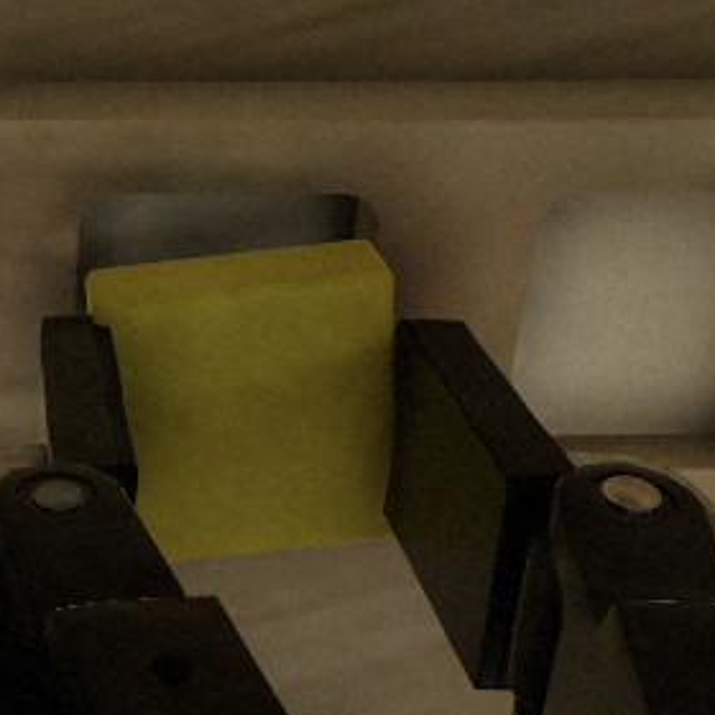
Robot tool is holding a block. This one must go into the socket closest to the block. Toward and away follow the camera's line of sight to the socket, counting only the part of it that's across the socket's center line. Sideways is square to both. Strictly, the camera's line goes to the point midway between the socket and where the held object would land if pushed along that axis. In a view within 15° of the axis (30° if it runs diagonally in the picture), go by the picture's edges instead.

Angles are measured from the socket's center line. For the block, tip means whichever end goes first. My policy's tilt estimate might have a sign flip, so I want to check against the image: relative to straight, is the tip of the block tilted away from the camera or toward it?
The tip is tilted away from the camera.
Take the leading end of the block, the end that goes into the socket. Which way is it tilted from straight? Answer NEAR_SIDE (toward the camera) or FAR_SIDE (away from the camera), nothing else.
FAR_SIDE
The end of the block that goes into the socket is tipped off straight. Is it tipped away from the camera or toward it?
away
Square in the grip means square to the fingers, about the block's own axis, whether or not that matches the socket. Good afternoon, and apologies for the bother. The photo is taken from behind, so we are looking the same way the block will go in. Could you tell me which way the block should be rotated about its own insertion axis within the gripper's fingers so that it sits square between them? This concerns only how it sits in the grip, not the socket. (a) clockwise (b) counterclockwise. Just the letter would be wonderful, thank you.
a
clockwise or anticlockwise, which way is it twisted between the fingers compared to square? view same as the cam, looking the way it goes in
anticlockwise
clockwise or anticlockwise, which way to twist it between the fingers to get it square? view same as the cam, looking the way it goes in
clockwise
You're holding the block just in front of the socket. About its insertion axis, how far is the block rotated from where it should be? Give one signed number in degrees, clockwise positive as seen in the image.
-7°
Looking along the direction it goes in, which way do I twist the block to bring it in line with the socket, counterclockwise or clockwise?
Twist it 7° clockwise.
